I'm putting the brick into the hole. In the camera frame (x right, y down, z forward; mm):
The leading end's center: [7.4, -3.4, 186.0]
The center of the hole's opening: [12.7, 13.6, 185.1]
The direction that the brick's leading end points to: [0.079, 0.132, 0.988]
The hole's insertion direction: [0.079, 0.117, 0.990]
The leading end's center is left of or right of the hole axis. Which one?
Left
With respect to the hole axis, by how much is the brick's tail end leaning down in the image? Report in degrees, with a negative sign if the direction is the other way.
-1
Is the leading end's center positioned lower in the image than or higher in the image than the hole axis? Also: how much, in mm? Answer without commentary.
17 mm higher
